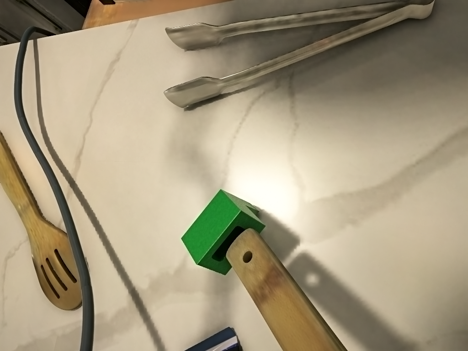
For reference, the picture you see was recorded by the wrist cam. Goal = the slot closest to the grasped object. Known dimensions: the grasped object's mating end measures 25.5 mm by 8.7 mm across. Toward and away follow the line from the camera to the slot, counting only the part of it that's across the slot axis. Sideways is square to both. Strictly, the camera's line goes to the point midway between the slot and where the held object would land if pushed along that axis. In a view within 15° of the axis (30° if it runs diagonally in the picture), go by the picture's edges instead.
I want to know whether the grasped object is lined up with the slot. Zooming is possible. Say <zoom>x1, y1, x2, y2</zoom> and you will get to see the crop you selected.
<zoom>150, 131, 370, 351</zoom>
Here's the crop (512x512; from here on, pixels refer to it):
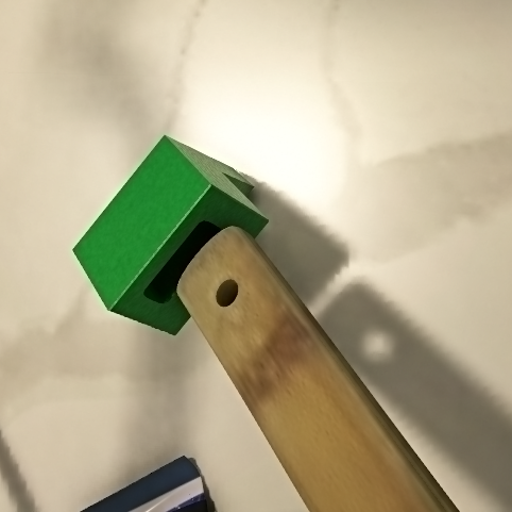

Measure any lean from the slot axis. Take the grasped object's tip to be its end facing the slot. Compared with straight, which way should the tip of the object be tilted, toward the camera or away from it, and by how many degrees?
Toward the camera, 5°

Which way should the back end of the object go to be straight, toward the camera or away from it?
Away from the camera, by 5°.

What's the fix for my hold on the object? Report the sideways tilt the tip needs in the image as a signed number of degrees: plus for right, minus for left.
-4°

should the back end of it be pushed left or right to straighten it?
right

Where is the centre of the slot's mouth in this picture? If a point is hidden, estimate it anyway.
[183, 262]

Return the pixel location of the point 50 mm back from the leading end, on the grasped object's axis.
[297, 387]

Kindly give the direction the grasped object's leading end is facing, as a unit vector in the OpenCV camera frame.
[-0.39, -0.41, 0.82]

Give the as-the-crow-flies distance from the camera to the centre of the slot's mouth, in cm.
20.7 cm

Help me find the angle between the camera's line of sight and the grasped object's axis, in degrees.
44°

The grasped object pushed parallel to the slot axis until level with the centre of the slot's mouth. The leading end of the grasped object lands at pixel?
[202, 250]

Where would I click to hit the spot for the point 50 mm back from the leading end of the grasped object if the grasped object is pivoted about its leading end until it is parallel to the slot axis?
[315, 387]

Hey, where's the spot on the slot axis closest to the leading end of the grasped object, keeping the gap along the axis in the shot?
[188, 268]
